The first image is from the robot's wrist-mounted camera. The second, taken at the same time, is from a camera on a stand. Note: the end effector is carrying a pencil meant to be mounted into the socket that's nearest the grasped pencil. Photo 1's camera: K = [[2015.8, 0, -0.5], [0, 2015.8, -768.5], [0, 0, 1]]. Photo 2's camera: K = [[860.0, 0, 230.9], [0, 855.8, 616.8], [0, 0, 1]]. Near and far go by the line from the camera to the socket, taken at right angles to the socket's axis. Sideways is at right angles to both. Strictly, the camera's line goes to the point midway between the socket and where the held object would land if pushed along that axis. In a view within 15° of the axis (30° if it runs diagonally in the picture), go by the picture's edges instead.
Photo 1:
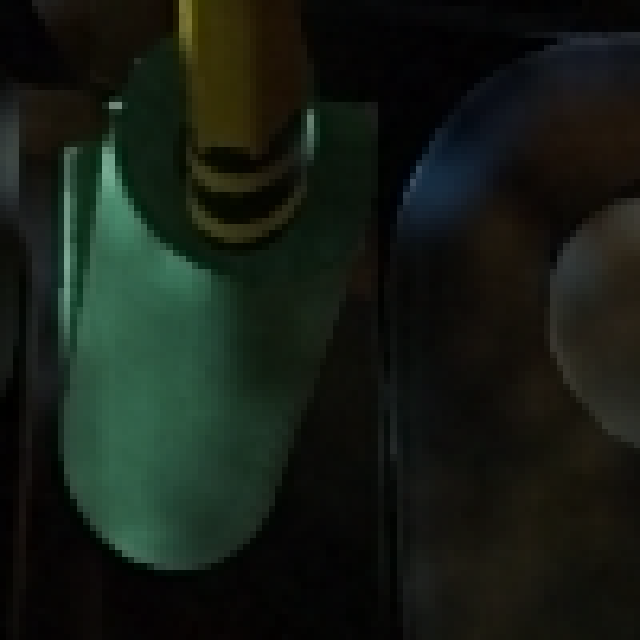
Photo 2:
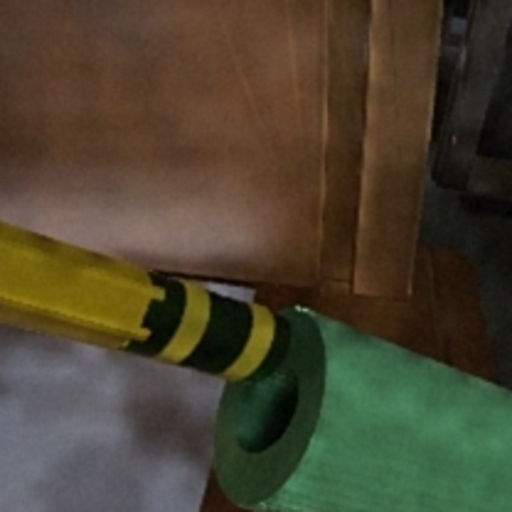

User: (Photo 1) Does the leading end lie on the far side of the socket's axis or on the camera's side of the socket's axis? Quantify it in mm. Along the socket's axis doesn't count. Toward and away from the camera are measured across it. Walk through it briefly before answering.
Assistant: Photo 1: leading end at (253, 208), socket at (245, 144)
Photo 2: leading end at (273, 350), socket at (264, 408)
Let g be the gap along the axis, d the offset away from photo 1's camera, and s the offset to the right in photo 1
s ≈ 1.6 mm
In photo 1 it looks -3.6 mm out along the axis: 0.47 g + 0.88 d - 0.01 s = -3.6
In photo 2 it looks 0.8 mm out along the axis: 0.87 g + 0.32 d + 0.38 s = 0.8
Solving: g = 2.1 mm, d = -5.2 mm
So: Camera's side, 5.2 mm
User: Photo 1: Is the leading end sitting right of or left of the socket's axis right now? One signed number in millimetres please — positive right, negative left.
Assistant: +1.6
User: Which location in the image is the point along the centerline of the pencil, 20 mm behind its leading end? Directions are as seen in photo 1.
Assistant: (248, 51)
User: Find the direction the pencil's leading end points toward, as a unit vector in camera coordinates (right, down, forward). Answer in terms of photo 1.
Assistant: [0.09, 0.78, 0.62]
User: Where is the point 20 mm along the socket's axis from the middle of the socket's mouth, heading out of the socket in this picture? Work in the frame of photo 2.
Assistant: (60, 343)
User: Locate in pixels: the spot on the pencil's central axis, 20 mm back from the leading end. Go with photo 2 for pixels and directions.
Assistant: (66, 289)
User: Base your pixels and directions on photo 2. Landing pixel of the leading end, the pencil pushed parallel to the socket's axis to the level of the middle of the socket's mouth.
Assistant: (292, 357)
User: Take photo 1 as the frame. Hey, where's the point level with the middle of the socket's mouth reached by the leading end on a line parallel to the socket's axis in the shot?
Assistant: (249, 223)
